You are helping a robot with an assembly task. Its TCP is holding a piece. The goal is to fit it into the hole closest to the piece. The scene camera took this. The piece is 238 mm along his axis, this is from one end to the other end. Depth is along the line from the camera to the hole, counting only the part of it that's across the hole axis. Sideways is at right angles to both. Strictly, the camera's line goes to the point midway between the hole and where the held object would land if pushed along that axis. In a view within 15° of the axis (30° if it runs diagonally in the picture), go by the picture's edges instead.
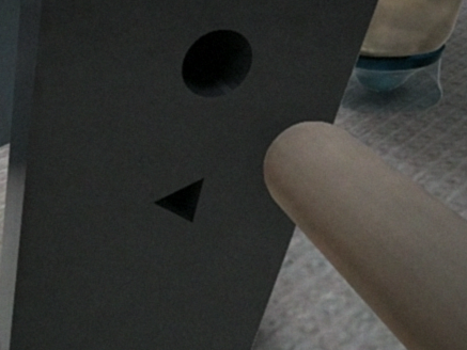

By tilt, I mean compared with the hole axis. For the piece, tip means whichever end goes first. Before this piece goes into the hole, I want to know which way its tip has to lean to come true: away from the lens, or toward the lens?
Toward the lens

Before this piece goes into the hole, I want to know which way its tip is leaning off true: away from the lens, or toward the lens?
Away from the lens

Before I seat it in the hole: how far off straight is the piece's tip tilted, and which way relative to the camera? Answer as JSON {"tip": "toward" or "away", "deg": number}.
{"tip": "away", "deg": 2.1}

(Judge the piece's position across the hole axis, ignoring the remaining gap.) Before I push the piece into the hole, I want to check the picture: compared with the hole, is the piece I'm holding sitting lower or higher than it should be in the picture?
lower

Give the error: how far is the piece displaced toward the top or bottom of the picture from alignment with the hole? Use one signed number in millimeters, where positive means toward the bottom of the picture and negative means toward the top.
+2.0 mm

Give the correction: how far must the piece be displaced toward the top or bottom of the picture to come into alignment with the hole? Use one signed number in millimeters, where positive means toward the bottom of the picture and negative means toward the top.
-2.0 mm

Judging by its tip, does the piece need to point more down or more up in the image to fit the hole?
up

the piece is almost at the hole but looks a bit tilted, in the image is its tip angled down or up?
its tip is angled down.
